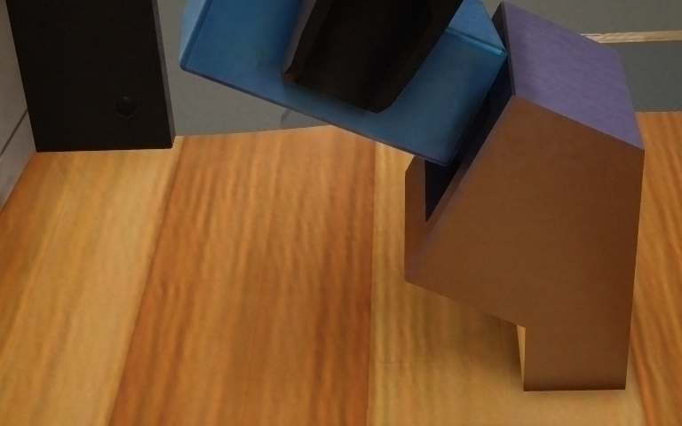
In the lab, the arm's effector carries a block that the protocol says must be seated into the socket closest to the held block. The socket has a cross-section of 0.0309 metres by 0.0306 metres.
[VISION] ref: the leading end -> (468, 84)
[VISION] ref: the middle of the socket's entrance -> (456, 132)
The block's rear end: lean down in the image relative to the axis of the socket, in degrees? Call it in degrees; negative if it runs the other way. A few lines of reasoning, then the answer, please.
Leading end at (468, 84)
30 mm back along its center line: (342, 35)
If it were straight, that would be at (341, 30)
The difference has a component of 4.3 px down in the image
At about 4.78 px/mm, that's 4.3 / 4.78 = 0.9 mm
Its rear end leans asin(0.9 / 30) = 2° that way, so its leading end points up in the image
Answer: 2
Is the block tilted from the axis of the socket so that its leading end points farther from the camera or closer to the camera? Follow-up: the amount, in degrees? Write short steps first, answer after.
Leading end at (468, 84)
30 mm back along its center line: (342, 35)
If it were straight, that would be at (341, 30)
The difference has a component of 1.7 px closer to the camera
At about 0.69 px/mm, that's 1.7 / 0.69 = 2.5 mm
Its rear end leans asin(2.5 / 30) = 5° that way, so its leading end points farther from the camera
Answer: farther, 5 degrees
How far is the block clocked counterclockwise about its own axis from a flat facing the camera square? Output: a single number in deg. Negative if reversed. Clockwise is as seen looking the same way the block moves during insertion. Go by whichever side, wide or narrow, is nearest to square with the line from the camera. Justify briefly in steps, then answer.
Across its leading end, its midline runs from (439, 140) to (499, 26)
Square to the camera, that would run from (444, 146) to (493, 21)
So it's rolled about 18° clockwise
Answer: -18
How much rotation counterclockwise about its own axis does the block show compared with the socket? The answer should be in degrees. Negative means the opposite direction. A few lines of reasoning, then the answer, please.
Across its leading end, its midline runs from (439, 140) to (499, 26)
Matched to the socket, that would run from (438, 136) to (500, 30)
So it's rolled about 7° counterclockwise
Answer: 7
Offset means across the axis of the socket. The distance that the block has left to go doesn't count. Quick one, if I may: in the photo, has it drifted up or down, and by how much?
Up, 10.7 mm
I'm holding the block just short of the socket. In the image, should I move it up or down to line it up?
down
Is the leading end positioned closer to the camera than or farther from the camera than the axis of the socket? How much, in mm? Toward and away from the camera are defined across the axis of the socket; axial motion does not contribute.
closer, 4.2 mm
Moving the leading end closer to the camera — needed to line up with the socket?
no
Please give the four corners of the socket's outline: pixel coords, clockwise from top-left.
(485, 44), (491, 111), (425, 224), (424, 151)
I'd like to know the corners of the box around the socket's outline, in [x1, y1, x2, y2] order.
[424, 44, 491, 224]
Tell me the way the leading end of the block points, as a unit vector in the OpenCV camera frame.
[0.91, 0.32, 0.27]
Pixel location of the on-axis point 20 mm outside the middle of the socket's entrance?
(373, 98)
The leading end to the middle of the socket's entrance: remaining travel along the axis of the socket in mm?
2.7 mm
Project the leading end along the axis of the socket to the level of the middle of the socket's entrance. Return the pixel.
(479, 89)
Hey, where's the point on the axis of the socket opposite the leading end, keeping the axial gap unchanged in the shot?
(445, 128)
